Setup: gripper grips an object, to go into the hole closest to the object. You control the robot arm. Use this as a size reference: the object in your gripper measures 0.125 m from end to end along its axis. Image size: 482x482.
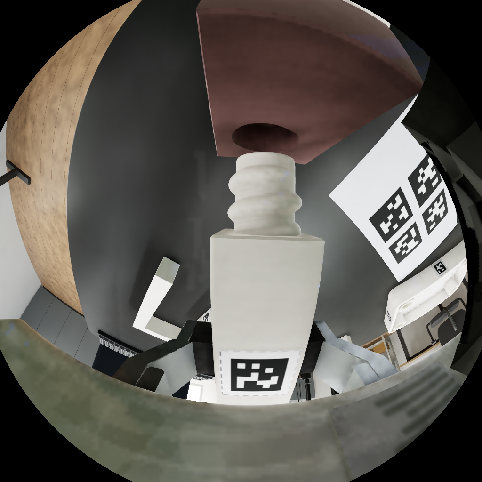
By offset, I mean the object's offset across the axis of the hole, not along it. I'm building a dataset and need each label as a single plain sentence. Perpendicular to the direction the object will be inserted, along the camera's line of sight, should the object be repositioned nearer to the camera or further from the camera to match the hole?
It should be repositioned further from the camera.

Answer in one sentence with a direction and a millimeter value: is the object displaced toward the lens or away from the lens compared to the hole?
It is displaced 3 mm toward the lens.

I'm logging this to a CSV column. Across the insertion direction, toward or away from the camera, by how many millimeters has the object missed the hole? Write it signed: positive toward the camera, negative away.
3
